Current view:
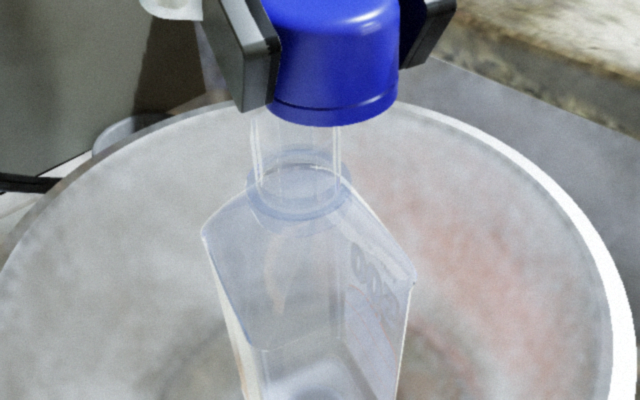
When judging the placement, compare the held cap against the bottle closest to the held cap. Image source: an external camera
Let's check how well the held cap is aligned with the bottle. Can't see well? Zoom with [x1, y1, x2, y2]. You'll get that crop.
[190, 0, 560, 370]
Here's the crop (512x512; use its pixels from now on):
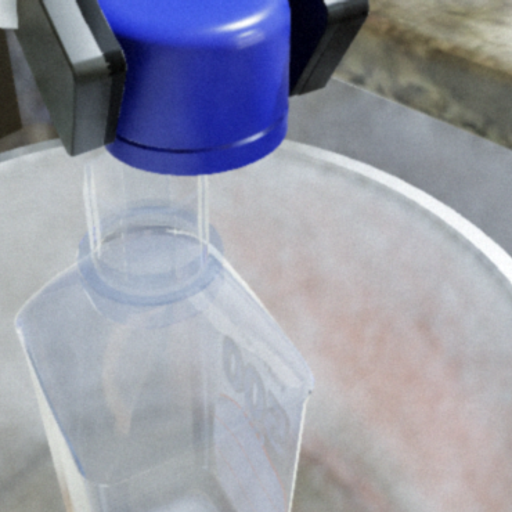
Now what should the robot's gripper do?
Swing the held cap's top 3° towards the camera, pivoting on its bottom. Shift the held cap 9 mm left and 12 mm away from the camera. Then slide it straight on.
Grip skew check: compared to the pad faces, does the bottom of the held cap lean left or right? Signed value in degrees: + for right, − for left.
0
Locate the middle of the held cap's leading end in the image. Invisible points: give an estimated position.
[193, 125]
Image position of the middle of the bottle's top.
[145, 175]
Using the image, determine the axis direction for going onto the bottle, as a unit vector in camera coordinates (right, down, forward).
[0.03, 0.73, 0.68]
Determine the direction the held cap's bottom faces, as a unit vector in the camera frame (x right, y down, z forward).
[0.06, 0.76, 0.64]
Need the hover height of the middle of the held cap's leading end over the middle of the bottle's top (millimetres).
18
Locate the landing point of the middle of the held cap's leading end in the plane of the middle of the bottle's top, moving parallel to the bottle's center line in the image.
[195, 211]
